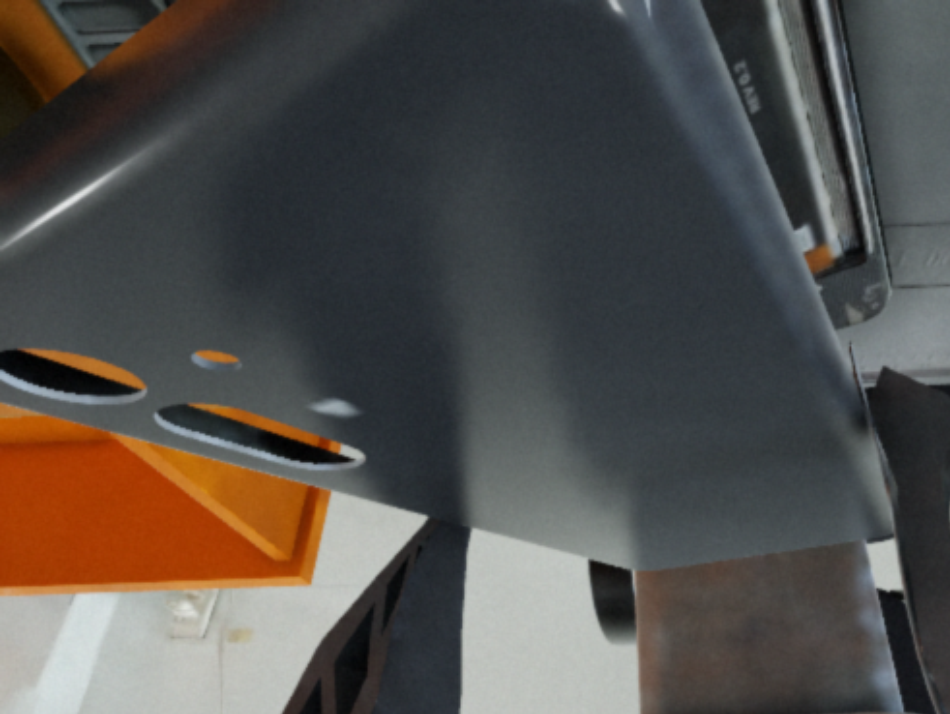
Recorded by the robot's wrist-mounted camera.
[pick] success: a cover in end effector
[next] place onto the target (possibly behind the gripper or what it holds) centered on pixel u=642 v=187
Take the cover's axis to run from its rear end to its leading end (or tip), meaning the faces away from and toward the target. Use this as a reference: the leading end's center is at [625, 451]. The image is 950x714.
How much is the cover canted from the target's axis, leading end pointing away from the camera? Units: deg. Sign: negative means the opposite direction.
-12
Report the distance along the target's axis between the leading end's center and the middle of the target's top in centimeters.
5.5 cm
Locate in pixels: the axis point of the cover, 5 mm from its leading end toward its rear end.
[628, 479]
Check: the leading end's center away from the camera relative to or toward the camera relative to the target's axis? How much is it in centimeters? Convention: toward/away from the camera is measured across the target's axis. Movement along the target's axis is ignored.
Away, 1.0 cm
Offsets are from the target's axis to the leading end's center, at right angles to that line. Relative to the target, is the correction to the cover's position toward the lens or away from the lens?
Toward the lens
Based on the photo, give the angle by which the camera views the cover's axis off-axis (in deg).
71°
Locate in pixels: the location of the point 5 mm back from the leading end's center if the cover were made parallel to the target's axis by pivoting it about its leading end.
[626, 476]
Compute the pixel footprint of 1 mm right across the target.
5.1
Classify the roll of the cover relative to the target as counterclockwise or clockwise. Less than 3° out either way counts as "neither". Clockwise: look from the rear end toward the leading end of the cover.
neither
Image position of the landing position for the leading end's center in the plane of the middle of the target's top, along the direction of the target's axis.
[618, 228]
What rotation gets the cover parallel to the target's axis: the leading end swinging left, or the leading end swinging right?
Right
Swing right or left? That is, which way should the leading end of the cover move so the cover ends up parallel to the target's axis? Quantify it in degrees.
Right, 2°
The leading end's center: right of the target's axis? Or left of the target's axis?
Left
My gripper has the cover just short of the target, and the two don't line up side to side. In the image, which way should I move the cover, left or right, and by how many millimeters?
Right, 5 mm
